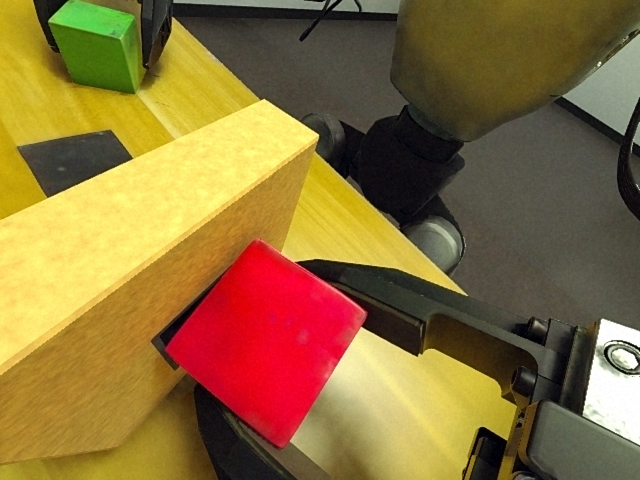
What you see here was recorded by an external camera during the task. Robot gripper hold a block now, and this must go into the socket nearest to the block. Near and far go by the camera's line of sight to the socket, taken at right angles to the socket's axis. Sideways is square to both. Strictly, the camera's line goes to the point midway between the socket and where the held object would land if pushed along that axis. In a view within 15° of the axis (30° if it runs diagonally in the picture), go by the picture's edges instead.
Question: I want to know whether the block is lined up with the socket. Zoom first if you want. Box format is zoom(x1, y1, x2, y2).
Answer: zoom(80, 150, 410, 480)
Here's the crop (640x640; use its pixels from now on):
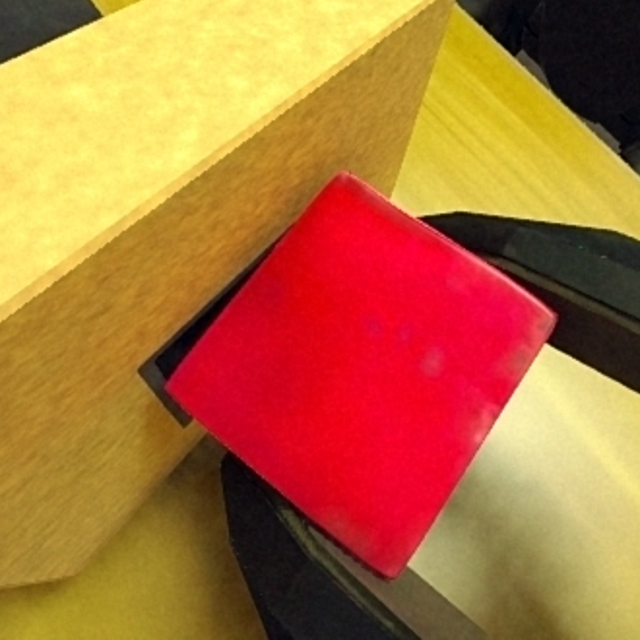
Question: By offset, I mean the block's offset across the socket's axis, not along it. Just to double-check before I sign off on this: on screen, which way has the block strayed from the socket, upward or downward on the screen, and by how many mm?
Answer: Upward, 5.9 mm
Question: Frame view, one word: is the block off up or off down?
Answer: up
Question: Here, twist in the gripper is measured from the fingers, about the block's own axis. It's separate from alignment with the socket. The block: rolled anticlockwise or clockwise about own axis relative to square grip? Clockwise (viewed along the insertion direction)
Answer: Anticlockwise
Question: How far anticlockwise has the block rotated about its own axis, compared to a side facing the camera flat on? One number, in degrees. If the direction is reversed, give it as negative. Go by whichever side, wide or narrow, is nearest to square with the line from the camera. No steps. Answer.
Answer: 4.2
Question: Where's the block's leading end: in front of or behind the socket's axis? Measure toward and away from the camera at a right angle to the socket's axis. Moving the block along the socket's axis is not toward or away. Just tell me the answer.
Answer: In front
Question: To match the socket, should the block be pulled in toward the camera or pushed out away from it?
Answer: Pushed out
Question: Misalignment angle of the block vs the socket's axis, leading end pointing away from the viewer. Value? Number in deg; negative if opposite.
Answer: 3.4
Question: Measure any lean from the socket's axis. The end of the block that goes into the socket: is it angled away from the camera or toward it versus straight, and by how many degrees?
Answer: Away from the camera, 3.4°
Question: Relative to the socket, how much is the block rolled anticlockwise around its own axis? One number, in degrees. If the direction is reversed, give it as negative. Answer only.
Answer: 22.3
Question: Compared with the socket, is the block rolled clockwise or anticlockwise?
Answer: Anticlockwise
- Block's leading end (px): (296, 284)
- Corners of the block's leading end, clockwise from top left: (342, 161), (379, 222), (261, 375), (155, 389)
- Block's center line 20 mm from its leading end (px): (385, 351)
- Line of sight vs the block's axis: 72.8°
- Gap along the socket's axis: 4.0 mm
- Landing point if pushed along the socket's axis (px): (278, 270)
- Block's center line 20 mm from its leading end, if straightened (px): (385, 353)
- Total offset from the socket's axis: 10.0 mm
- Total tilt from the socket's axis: 3.5°
